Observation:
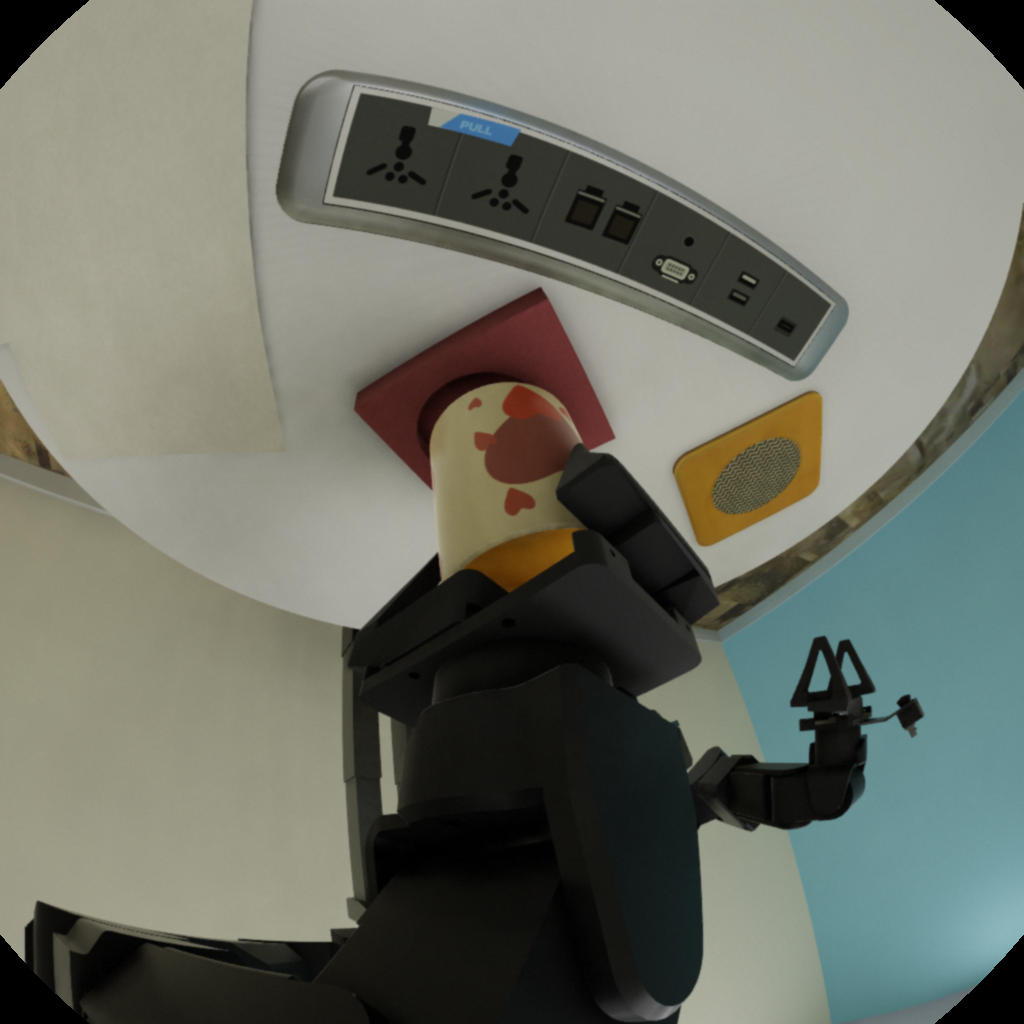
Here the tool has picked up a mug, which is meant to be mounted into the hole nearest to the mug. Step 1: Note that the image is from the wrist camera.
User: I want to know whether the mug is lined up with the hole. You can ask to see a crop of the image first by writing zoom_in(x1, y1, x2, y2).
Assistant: zoom_in(310, 220, 720, 630)
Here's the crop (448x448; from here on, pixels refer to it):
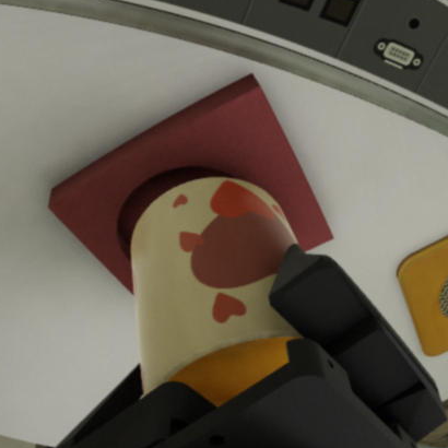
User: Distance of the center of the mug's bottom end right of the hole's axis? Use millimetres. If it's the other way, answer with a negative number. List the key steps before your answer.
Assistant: Leading end at (209, 240), hole at (188, 228)
Gap along the axis ≈ 26.8 mm
Pushed straight in, it lands at (202, 210)
Its miss has a component of 16.8 px right
Scale that way ≈ 1.8 px/mm
Offset = 16.8 / 1.8 = 9.3 mm
Final answer: 9.3
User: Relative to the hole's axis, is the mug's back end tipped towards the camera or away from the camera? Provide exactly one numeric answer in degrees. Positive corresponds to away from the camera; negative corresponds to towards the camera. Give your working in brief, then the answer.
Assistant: If it were straight, the mug would be seen about 40° from end-on
It's seen about 41° from end-on
Its back end leans 41 - 40 = 1° away from the camera, so its leading end points towards the camera
Final answer: 1
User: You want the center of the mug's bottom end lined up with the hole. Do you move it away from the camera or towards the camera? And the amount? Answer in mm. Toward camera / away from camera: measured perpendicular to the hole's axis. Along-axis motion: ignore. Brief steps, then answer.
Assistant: Leading end at (209, 240), hole at (188, 228)
Gap along the axis ≈ 26.8 mm
Pushed straight in, it lands at (202, 210)
Its miss has a component of 14.6 px towards the camera
Scale that way ≈ 1.42 px/mm
Offset = 14.6 / 1.42 = 10.3 mm
Final answer: Away, 10.3 mm
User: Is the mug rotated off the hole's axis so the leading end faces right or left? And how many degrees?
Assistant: Left, 2°
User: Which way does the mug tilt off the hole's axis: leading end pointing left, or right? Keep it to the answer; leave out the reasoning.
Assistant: Left
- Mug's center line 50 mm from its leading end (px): (228, 312)
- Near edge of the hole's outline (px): (175, 168)
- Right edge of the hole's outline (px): (259, 214)
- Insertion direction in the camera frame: [-0.16, -0.74, 0.66]
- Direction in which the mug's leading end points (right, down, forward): [-0.19, -0.74, 0.65]
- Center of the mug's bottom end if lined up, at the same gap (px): (194, 259)
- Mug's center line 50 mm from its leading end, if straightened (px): (225, 312)
